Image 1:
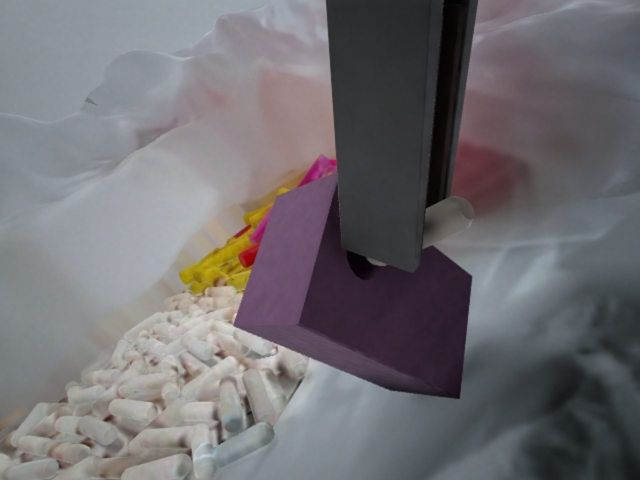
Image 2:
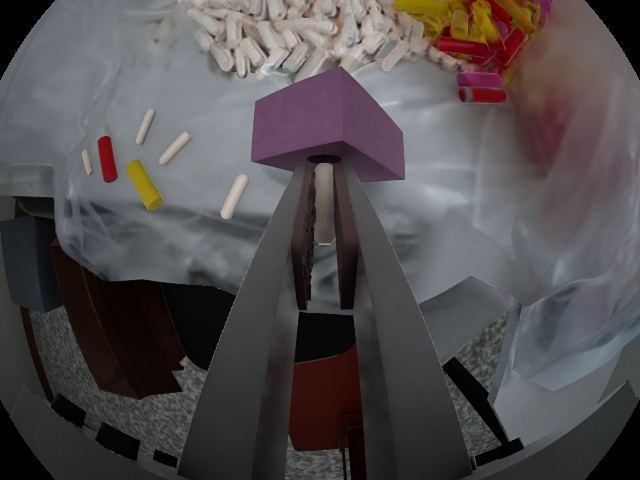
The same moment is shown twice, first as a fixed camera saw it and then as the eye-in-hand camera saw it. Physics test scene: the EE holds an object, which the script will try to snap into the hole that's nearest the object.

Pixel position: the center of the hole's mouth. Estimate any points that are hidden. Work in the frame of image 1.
[364, 254]
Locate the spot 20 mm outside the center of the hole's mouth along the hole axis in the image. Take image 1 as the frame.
[423, 243]
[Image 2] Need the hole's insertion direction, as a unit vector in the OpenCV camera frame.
[0.01, -1.00, -0.05]
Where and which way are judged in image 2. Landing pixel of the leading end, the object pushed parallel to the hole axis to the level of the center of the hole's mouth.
[324, 159]
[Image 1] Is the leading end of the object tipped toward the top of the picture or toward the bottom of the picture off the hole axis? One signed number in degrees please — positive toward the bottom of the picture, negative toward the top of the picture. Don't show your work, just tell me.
+11
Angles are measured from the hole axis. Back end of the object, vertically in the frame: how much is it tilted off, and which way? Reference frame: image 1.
11°, up
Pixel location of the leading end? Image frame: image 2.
[324, 165]
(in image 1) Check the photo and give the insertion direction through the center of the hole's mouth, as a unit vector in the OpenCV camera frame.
[-0.66, 0.16, 0.73]
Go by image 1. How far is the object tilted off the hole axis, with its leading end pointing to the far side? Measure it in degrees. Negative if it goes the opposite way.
+5
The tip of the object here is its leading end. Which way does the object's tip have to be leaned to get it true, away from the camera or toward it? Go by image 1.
Toward
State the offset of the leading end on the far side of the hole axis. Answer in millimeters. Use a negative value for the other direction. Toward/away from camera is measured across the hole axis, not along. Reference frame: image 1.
0
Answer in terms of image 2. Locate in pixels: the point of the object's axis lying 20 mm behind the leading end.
[324, 211]
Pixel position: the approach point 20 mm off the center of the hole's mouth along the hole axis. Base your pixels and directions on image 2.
[324, 207]
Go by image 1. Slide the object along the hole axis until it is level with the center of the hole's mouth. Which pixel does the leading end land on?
[365, 254]
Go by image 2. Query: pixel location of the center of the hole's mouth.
[324, 159]
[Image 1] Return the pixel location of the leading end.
[371, 253]
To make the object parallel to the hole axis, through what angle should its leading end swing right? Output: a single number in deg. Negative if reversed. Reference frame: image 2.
0
